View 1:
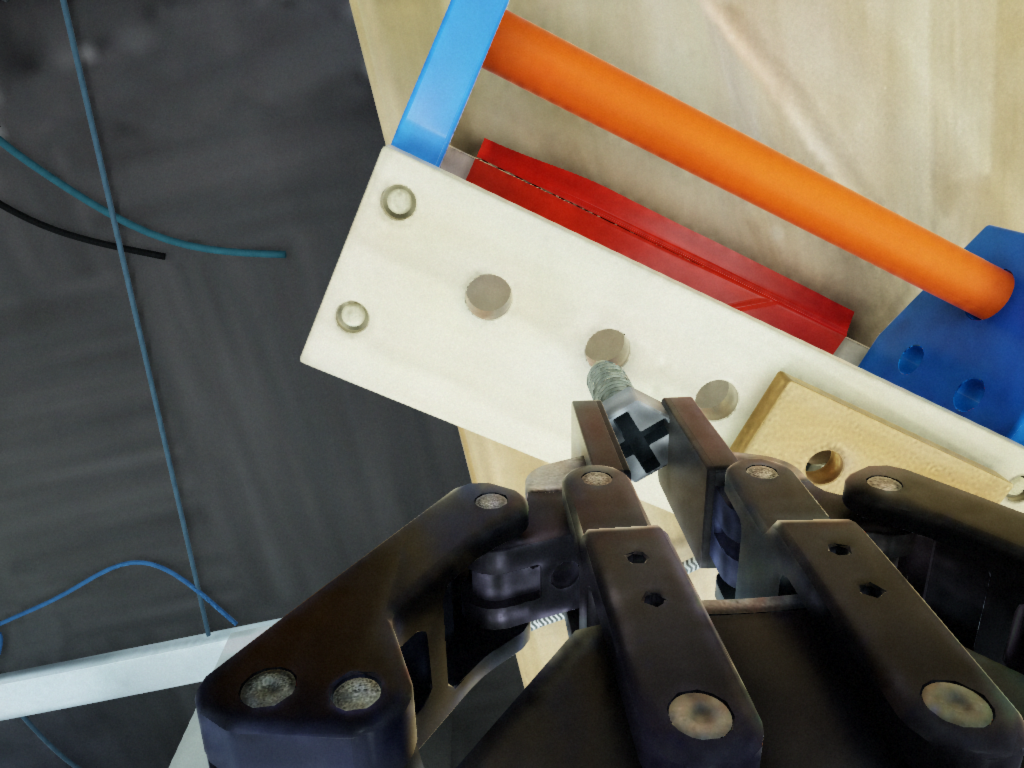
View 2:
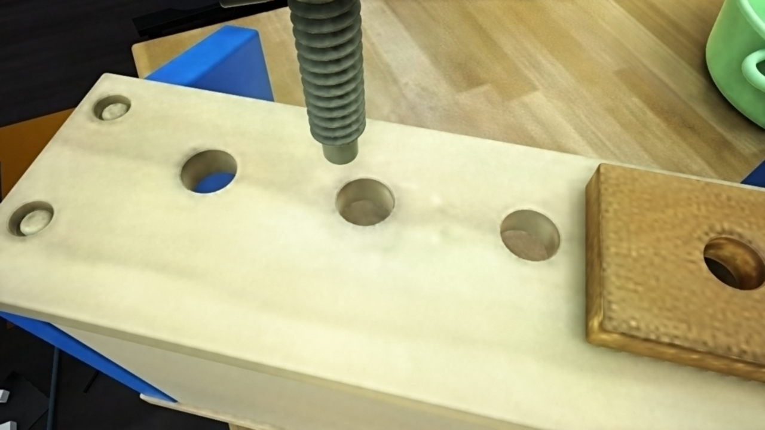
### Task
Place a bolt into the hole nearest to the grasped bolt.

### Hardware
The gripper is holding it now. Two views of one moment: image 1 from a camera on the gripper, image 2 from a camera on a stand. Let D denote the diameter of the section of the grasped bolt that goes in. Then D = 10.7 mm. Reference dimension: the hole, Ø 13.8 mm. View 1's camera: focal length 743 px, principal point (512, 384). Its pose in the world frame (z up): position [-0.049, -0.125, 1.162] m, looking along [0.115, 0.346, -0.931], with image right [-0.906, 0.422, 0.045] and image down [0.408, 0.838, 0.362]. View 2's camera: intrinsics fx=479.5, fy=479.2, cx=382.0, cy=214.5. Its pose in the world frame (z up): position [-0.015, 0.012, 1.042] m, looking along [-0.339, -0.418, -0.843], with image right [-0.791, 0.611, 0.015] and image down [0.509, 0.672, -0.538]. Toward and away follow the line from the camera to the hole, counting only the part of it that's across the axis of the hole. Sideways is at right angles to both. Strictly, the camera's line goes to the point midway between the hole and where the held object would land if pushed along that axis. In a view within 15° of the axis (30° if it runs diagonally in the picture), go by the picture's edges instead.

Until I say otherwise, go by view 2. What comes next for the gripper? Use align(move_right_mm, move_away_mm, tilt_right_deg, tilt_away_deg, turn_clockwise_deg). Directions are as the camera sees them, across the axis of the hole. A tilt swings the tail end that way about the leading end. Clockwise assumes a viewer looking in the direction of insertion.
align(4.7, 0.5, 1, -2, 0)
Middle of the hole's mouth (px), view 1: (607, 350)
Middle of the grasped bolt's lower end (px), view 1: (602, 371)
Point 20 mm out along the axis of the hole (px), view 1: (619, 373)
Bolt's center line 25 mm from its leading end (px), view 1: (617, 401)
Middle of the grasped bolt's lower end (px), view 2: (341, 152)
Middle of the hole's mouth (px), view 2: (364, 200)
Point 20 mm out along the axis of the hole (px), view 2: (363, 146)
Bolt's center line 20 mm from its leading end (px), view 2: (332, 75)
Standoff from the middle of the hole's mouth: 18.9 mm
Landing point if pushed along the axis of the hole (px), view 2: (345, 203)
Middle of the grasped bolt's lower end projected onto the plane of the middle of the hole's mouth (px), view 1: (592, 350)

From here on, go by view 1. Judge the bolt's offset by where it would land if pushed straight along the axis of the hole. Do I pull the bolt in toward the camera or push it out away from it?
Push it out away from the camera, 2.3 mm.

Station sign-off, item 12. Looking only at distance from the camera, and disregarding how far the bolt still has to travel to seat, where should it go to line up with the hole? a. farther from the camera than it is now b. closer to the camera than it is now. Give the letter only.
a

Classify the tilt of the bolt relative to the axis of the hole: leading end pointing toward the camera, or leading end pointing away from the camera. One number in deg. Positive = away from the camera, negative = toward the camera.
+2

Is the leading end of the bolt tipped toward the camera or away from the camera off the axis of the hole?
Away

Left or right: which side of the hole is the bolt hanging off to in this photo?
left

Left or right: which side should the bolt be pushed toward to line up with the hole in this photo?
right
